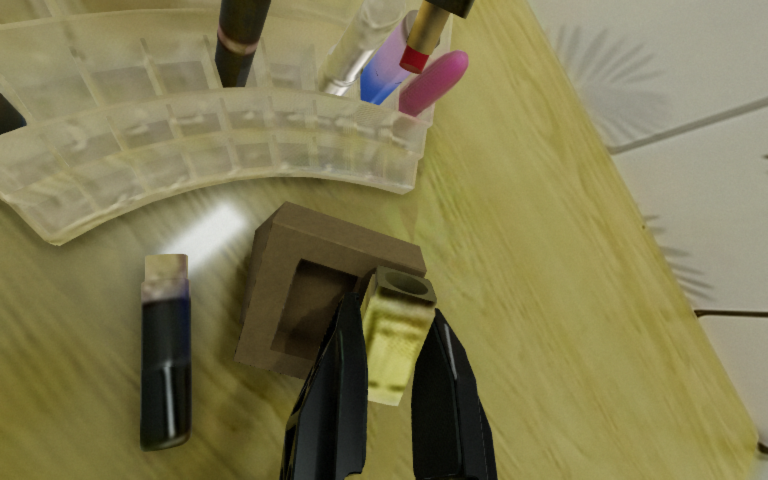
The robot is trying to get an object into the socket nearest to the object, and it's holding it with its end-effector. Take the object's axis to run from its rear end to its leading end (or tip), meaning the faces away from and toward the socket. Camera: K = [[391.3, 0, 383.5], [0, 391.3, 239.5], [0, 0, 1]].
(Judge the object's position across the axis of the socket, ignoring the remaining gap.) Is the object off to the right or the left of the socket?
It's off to the right.

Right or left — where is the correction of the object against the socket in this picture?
Left

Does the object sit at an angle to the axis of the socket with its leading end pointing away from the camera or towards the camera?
away

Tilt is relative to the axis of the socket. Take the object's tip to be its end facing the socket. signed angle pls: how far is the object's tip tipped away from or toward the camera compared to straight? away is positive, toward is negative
+5.6°

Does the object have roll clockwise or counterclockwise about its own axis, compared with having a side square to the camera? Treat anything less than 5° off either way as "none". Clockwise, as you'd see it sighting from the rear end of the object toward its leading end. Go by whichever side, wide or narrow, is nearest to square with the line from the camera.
clockwise

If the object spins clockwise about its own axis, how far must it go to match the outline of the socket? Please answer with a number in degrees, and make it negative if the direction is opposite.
1.7

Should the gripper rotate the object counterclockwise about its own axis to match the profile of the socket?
no

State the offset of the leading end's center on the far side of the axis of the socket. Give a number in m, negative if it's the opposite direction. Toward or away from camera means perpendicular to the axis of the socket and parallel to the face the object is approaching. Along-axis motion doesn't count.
-0.0033

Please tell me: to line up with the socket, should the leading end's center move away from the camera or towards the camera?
away

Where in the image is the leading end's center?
[385, 319]

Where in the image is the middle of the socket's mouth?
[314, 315]

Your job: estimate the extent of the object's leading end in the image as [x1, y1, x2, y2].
[342, 263, 431, 370]

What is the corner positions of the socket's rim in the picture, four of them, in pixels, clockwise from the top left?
[298, 257], [363, 278], [328, 365], [269, 349]

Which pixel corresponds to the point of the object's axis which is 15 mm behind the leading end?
[388, 340]

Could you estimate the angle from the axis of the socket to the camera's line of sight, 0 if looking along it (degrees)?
34.0

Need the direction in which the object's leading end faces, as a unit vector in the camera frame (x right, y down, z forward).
[-0.05, -0.29, 0.96]

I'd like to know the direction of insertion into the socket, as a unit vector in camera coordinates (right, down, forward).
[-0.03, -0.38, 0.92]

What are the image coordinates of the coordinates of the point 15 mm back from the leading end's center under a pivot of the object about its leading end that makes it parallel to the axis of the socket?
[387, 344]

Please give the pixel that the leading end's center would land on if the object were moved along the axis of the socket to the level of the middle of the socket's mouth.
[385, 313]

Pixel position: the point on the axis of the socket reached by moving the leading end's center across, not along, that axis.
[313, 321]

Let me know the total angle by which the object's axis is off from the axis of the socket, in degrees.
5.6
